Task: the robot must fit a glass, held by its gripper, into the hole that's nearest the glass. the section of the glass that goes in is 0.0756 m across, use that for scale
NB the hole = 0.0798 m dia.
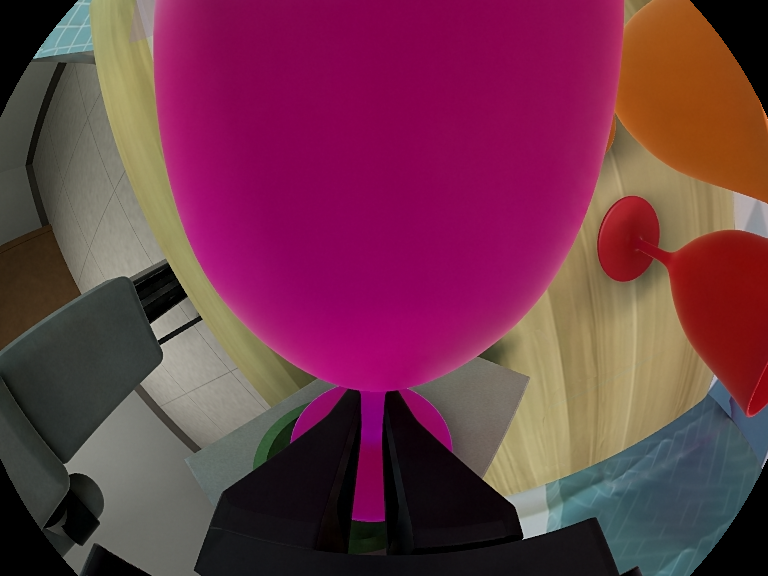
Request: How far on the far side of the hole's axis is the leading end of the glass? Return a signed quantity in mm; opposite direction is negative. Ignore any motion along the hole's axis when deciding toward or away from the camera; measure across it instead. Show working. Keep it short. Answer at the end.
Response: Leading end at [371, 444], hole at [348, 462]
Gap along the axis ≈ 7.6 mm
Pushed straight in, it lands at [371, 453]
Its miss has a component of 8.8 px farther from the camera
Scale that way ≈ 1.68 px/mm
Offset = 8.8 / 1.68 = 5.2 mm
Answer: 5.2
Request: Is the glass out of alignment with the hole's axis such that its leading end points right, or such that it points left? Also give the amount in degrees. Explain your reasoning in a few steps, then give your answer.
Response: Leading end at [371, 444]
50 mm back along its center line: [373, 383]
If it were straight, that would be at [373, 365]
The difference has a component of 1.8 px left
At about 2.9 px/mm, that's 1.8 / 2.9 = 0.6 mm
Its tail end leans asin(0.6 / 50) = 1° that way, so its leading end points right
Answer: right, 1 degree
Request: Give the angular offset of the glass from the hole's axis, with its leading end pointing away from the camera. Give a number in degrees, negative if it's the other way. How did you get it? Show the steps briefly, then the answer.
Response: If it were straight, the glass would be seen about 35° from end-on
It's seen about 25° from end-on
Its tail end leans 35 - 25 = 10° closer to the camera, so its leading end points farther from the camera
Answer: 10
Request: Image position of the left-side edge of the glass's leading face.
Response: [291, 443]
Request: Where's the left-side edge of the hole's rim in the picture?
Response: [266, 457]
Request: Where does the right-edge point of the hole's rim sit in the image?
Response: [431, 458]
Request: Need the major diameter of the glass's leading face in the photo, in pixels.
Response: 160 px
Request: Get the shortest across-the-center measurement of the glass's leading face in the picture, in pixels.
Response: 139 px
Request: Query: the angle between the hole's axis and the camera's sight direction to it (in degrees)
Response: 31 degrees
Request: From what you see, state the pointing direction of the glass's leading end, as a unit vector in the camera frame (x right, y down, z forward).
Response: [-0.04, 0.83, 0.56]
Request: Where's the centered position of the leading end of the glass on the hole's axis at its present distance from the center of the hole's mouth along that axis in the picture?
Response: [347, 454]
